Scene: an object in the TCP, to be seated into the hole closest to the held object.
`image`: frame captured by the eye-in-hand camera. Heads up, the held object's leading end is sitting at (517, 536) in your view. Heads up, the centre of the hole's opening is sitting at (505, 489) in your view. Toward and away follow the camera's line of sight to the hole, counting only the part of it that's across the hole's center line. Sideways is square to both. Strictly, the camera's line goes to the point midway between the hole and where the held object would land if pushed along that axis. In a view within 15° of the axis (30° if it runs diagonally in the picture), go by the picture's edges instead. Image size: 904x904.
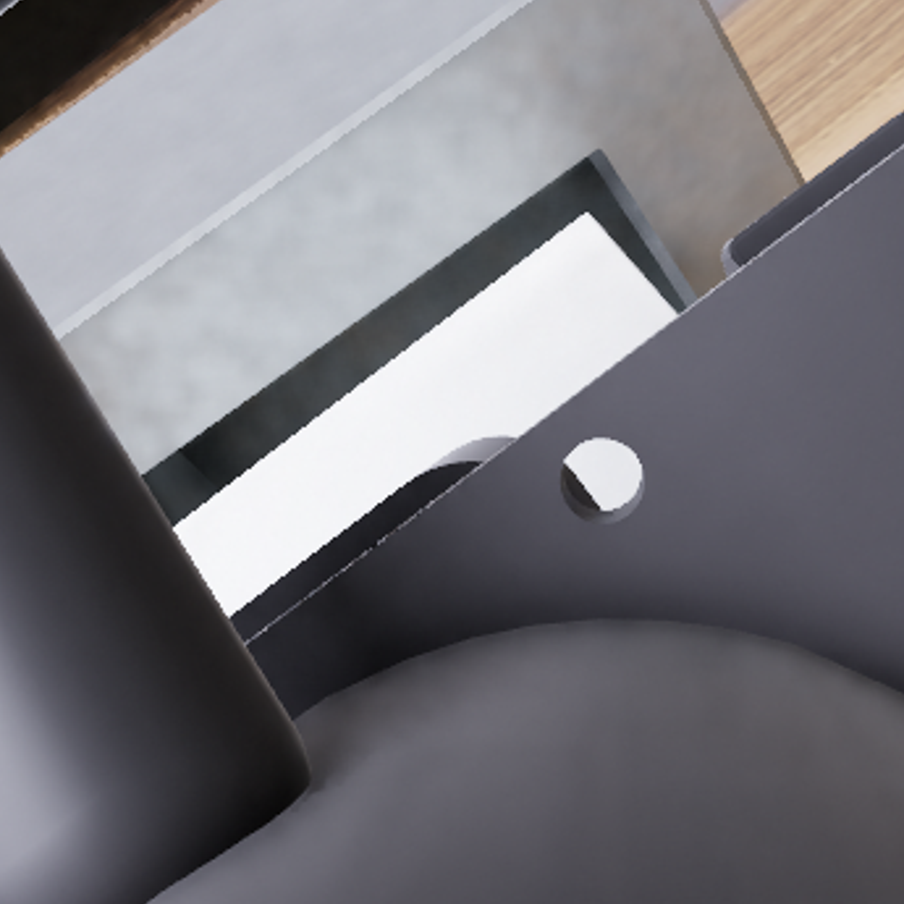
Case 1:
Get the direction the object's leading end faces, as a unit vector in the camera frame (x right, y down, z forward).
[-0.31, -0.40, 0.86]

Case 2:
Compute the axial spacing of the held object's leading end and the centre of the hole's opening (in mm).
5.1 mm

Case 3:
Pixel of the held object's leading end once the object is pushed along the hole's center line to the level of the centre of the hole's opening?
(504, 511)

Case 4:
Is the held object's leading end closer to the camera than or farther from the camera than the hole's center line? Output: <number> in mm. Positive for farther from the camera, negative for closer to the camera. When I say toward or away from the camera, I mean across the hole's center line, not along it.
3.4

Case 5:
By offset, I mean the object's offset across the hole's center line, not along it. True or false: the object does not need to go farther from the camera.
True

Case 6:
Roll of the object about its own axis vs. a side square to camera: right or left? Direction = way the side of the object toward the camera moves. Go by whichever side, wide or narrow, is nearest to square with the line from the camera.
Left

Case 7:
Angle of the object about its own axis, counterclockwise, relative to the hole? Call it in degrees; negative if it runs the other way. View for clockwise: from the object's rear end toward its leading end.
1

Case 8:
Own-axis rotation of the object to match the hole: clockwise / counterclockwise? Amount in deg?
Clockwise, 1°

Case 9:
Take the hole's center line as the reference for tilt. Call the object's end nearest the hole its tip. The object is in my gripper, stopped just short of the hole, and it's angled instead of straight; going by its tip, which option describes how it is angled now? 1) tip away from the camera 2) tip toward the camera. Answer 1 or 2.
1

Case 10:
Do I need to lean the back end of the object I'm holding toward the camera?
No.

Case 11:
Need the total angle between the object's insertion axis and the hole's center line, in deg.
5°
